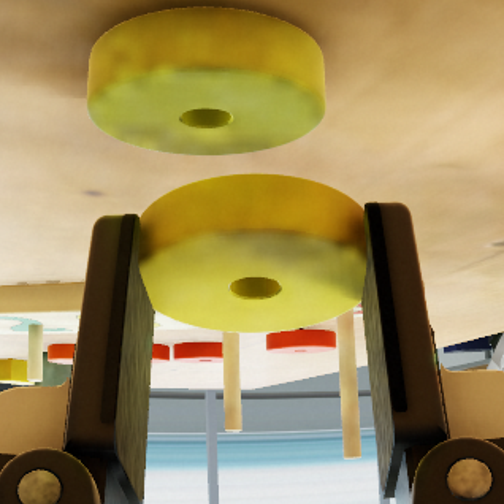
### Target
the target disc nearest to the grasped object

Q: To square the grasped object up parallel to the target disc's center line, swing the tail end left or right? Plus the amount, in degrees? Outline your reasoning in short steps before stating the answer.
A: Leading end at [253, 234]
10 mm back along its center line: [255, 293]
If it were straight, that would be at [255, 298]
The difference has a component of 0.6 px left
At about 6.68 px/mm, that's 0.6 / 6.68 = 0.1 mm
Its tail end leans asin(0.1 / 10) = 1° that way, so its leading end points right
Answer: right, 1°
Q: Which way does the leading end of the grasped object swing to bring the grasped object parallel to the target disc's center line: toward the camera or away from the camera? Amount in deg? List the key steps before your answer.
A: If it were straight, the grasped object would be seen about 76° from end-on
It's seen about 61° from end-on
Its tail end leans 76 - 61 = 15° toward the camera, so its leading end points away from the camera
Answer: toward, 15°
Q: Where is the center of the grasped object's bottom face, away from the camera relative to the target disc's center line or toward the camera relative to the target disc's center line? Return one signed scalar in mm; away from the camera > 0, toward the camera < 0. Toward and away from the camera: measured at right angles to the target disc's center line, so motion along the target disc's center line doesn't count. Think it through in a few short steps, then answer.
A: Leading end at [253, 234], target disc at [206, 118]
Gap along the axis ≈ 15.2 mm
Pushed straight on, it lands at [251, 142]
Its miss has a component of 24.1 px away from the camera
Scale that way ≈ 2.28 px/mm
Offset = 24.1 / 2.28 = 10.6 mm
Answer: 10.6
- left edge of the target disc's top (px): [86, 119]
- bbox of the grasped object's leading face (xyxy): [135, 170, 370, 285]
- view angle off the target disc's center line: 69°
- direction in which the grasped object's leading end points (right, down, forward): [-0.06, -0.77, 0.64]
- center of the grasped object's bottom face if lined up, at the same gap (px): [206, 217]
